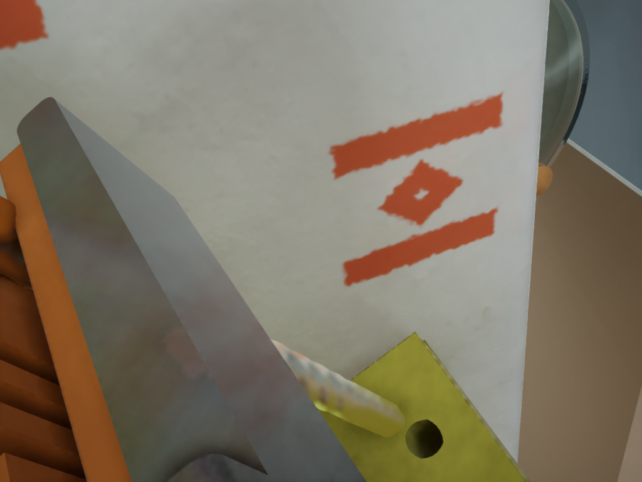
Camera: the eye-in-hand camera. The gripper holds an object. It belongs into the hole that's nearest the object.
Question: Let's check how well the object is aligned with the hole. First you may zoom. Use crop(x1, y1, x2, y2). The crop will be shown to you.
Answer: crop(320, 352, 450, 482)
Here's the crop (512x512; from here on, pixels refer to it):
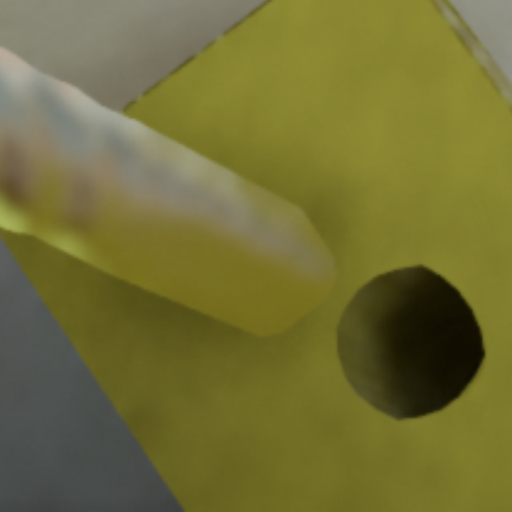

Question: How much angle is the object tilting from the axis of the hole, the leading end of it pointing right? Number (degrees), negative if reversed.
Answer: +5

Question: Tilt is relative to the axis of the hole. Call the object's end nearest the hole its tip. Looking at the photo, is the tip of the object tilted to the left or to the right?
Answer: To the right.

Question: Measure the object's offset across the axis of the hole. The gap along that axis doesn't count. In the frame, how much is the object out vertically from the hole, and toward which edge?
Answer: 1.0 mm, toward the top edge

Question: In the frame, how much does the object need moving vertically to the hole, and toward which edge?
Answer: 1.0 mm, toward the bottom edge

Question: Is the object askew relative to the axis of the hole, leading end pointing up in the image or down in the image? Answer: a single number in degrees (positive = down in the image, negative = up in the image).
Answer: +1

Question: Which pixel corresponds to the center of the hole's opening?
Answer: (410, 341)

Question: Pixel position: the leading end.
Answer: (279, 270)

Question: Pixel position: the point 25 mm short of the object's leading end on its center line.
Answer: (75, 173)

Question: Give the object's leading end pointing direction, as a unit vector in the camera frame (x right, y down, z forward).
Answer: [0.39, 0.35, 0.85]

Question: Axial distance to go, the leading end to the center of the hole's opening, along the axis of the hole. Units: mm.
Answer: Hard to tell from nearly end-on: roughly 15 to 32 mm. A look from the side would help.

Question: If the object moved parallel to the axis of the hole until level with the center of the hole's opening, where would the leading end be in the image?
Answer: (368, 323)
